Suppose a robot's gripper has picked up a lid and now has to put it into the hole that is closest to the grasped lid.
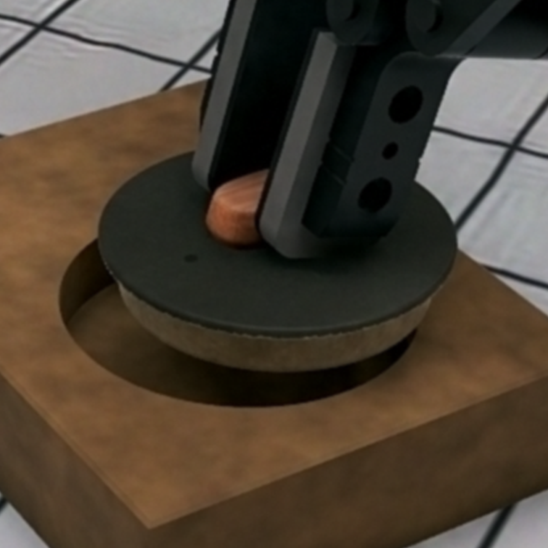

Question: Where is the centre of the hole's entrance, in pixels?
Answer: (238, 299)
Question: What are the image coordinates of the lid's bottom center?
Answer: (274, 285)
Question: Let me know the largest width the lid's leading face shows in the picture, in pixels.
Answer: 312
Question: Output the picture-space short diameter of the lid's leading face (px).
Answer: 170
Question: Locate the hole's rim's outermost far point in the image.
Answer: (245, 204)
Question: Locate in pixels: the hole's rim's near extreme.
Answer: (231, 407)
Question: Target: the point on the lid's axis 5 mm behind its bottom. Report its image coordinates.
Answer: (275, 260)
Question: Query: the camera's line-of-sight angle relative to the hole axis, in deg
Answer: 56
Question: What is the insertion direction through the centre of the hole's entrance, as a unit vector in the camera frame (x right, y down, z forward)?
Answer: [-0.01, 0.83, 0.55]
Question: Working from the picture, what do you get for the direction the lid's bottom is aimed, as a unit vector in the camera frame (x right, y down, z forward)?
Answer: [0.00, 0.84, 0.54]
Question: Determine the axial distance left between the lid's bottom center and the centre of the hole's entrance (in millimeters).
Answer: 3
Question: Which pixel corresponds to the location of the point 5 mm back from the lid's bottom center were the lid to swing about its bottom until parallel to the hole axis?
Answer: (276, 260)
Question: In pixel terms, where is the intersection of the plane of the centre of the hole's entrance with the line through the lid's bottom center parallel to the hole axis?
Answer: (273, 300)
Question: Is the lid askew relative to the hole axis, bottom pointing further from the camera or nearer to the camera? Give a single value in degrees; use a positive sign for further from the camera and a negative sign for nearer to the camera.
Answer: -1
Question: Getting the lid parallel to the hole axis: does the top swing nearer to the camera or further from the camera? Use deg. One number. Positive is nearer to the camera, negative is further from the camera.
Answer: 1
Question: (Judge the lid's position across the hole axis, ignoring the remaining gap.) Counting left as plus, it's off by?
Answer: -6 mm
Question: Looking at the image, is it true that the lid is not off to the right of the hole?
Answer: No
